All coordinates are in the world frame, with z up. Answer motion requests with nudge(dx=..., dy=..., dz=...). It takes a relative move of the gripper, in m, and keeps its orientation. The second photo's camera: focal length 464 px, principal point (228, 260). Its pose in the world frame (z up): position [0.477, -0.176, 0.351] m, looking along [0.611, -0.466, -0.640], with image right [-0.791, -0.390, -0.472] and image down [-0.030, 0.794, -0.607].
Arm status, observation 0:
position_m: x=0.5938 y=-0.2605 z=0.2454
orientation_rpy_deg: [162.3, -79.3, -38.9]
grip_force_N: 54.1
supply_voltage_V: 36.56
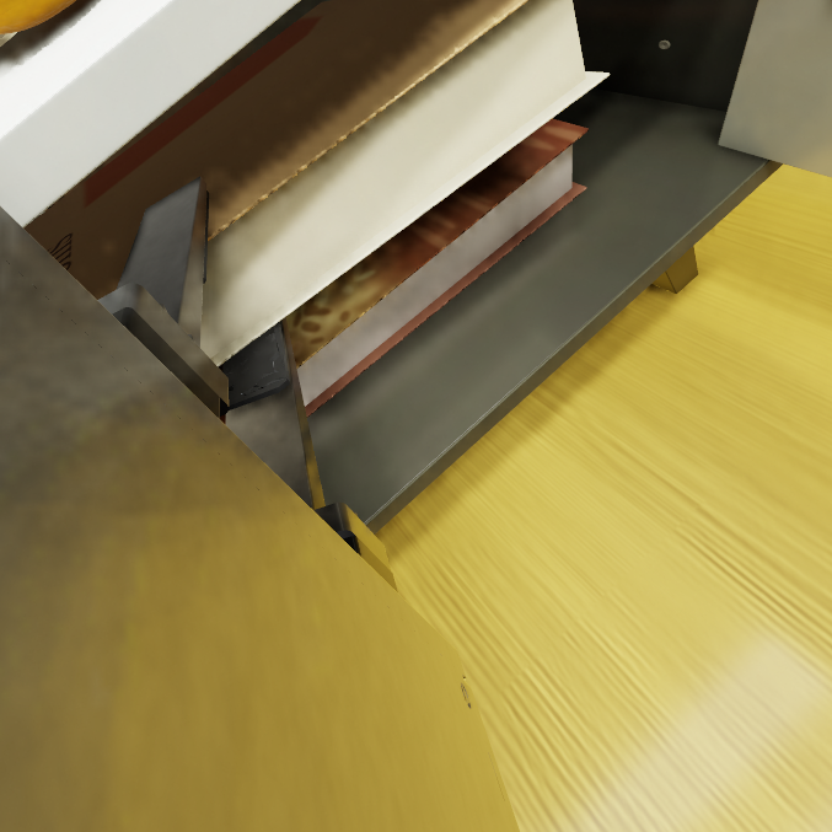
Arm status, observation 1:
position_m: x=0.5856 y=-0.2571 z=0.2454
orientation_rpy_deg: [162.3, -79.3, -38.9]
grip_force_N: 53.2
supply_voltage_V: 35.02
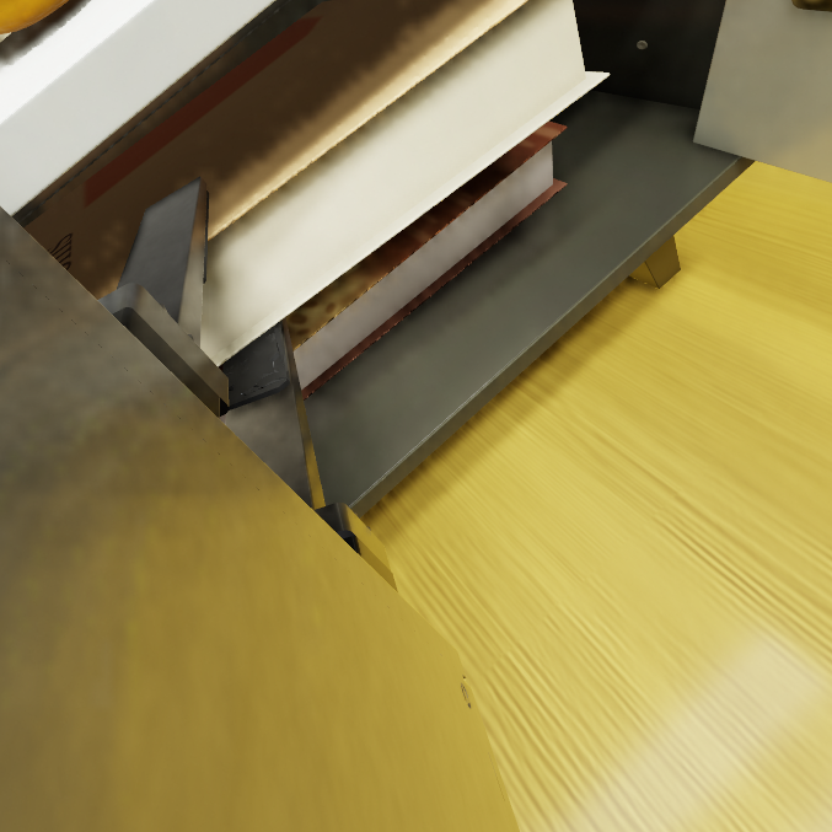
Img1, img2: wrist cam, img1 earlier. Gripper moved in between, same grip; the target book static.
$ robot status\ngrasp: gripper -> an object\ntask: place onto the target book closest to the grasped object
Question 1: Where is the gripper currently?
x=0.5856 y=-0.2571 z=0.2454
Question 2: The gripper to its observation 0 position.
nudge(dx=0.0082, dy=-0.0034, dz=0.0000)
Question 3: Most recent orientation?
[162.3, -79.3, -38.9]
